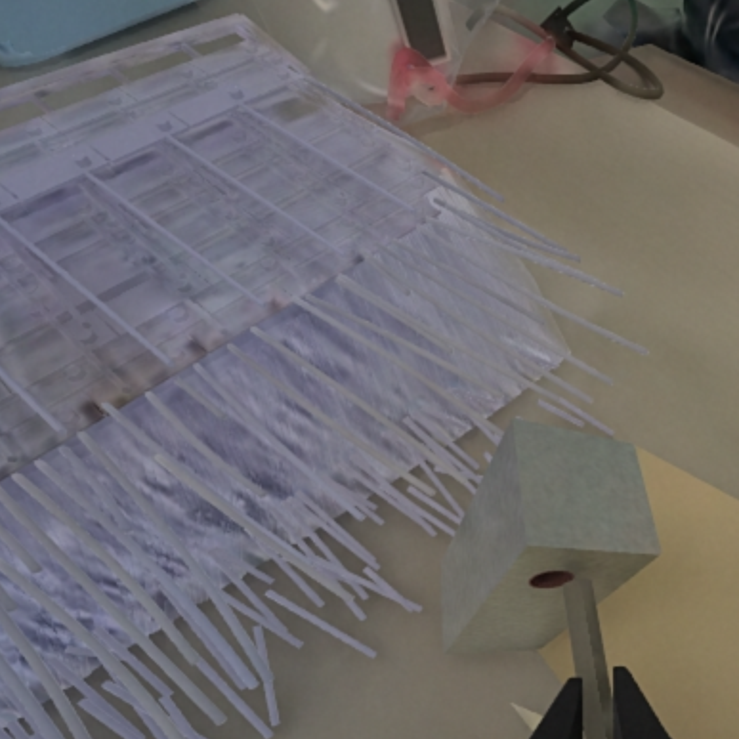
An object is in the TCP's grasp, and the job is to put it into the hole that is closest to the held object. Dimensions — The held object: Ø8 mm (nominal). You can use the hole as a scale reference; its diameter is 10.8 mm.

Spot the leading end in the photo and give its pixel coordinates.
(576, 583)
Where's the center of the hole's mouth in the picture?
(551, 579)
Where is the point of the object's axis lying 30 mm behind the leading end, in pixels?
(596, 702)
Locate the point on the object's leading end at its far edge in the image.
(577, 586)
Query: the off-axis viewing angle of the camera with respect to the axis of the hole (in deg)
67.8°
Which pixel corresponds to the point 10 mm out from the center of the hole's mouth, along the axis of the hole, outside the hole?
(556, 615)
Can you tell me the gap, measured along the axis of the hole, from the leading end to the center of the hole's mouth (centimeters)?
0.3 cm
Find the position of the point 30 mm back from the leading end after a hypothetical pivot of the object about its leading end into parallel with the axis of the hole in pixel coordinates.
(595, 701)
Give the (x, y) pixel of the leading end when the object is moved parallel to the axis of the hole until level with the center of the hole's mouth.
(575, 572)
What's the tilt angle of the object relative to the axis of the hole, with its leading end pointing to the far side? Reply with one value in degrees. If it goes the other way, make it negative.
-7.0
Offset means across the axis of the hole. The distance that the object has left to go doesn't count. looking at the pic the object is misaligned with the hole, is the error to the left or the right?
to the right
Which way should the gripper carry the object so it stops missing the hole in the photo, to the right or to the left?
It should carry it to the left.
